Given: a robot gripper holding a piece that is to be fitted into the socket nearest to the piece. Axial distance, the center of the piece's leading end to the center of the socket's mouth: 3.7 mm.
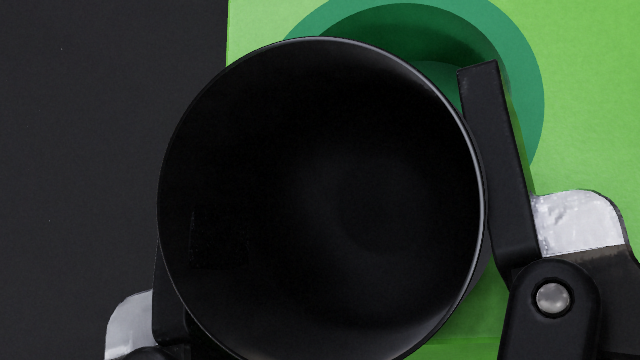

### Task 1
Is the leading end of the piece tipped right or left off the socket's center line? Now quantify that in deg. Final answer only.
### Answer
right, 1.3 degrees
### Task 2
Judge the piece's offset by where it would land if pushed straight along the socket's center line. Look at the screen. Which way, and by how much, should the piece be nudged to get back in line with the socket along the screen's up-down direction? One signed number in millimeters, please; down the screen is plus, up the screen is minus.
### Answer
-24.5 mm
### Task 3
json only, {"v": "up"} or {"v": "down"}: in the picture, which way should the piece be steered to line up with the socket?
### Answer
{"v": "up"}
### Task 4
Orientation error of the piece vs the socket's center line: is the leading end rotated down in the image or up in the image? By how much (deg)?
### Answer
up, 16.0 degrees
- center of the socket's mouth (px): [388, 110]
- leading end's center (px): [385, 206]
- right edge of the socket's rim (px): [512, 95]
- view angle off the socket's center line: 26.1 degrees
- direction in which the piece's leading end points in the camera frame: [0.30, 0.03, 0.95]
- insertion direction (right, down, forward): [0.29, 0.30, 0.91]
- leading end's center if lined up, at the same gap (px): [384, 103]
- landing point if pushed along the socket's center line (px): [388, 210]
